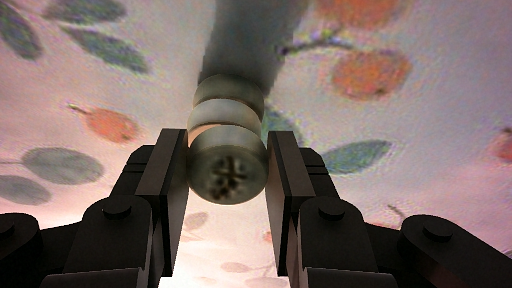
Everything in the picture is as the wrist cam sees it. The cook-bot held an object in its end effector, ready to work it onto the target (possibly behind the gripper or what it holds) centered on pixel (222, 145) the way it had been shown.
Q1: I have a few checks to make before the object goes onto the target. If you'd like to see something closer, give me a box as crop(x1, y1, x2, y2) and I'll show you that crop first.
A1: crop(120, 70, 310, 260)
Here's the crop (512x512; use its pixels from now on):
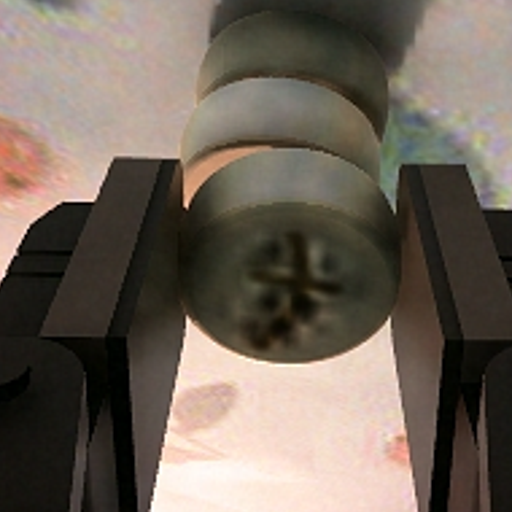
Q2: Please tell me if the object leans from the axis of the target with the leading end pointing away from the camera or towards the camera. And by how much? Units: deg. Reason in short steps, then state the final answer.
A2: If it were straight, the object would be seen about 56° from end-on
It's seen about 39° from end-on
Its rear end leans 56 - 39 = 17° towards the camera, so its leading end points away from the camera
=> 17° away
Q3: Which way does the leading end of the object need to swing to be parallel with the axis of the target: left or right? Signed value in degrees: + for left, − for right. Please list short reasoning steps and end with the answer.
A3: Leading end at (290, 230)
10 mm back along its center line: (289, 290)
If it were straight, that would be at (281, 307)
The difference has a component of 6.3 px right
At about 9.43 px/mm, that's 6.3 / 9.43 = 0.7 mm
Its rear end leans asin(0.7 / 10) = 4° that way, so its leading end points left
=> -4
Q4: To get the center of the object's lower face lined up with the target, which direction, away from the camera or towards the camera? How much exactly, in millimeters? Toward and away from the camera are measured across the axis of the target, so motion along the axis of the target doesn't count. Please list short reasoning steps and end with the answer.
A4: Leading end at (290, 230), target at (275, 202)
Gap along the axis ≈ 7.1 mm
Pushed straight on, it lands at (296, 180)
Its miss has a component of 24.5 px towards the camera
Scale that way ≈ 4.99 px/mm
Offset = 24.5 / 4.99 = 4.9 mm
=> 4.9 mm away
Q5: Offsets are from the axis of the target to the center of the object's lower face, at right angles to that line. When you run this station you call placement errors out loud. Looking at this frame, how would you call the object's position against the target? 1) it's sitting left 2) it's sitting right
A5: 2
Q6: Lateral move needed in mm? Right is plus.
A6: -2.1 mm
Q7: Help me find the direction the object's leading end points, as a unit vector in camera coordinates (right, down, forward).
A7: [-0.05, -0.60, 0.80]
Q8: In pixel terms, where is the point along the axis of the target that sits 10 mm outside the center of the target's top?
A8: (265, 272)
